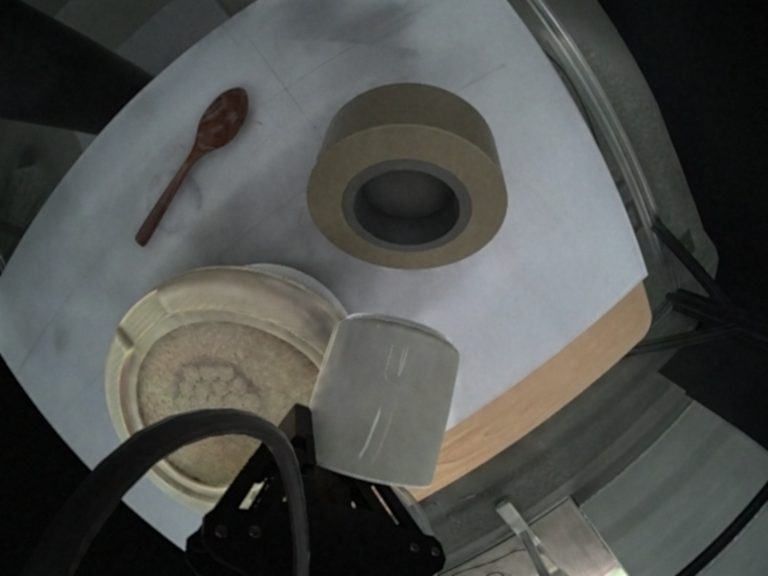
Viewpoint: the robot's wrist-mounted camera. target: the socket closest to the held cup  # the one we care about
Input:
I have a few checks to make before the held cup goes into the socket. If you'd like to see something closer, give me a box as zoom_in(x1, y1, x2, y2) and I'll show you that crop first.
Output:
zoom_in(270, 50, 720, 500)
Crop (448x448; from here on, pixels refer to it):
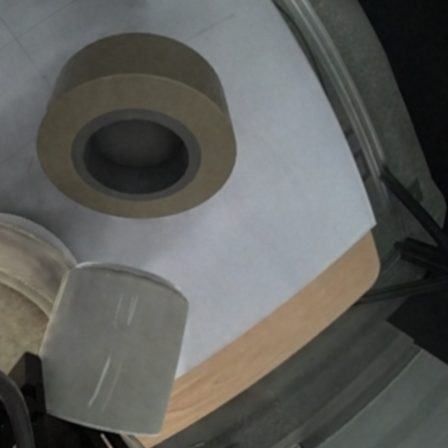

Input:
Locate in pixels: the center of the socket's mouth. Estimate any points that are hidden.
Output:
(135, 160)

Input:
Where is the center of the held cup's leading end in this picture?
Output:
(128, 283)

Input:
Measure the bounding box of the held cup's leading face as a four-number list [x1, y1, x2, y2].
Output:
[74, 261, 183, 301]

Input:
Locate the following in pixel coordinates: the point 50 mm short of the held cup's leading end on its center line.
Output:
(102, 383)

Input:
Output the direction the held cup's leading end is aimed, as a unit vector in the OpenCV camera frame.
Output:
[0.25, -0.89, 0.37]

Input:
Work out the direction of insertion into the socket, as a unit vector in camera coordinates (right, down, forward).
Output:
[0.08, -0.84, 0.54]

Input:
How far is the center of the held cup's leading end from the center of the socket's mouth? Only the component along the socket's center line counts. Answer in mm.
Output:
83.2 mm

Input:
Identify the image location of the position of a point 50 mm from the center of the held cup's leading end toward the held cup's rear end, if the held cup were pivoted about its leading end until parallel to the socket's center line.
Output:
(121, 385)

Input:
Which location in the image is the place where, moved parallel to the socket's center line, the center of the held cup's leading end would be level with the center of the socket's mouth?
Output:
(135, 161)

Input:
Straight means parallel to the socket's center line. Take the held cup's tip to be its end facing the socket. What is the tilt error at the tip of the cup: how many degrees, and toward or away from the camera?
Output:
10° toward the camera

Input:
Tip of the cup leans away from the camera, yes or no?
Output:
No

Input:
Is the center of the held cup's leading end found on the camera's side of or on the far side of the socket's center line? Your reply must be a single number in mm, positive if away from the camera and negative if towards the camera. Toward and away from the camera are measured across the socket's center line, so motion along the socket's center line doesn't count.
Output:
0.5

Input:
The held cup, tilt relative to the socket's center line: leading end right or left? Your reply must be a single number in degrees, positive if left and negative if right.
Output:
-10

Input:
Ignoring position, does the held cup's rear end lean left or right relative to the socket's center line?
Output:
Left
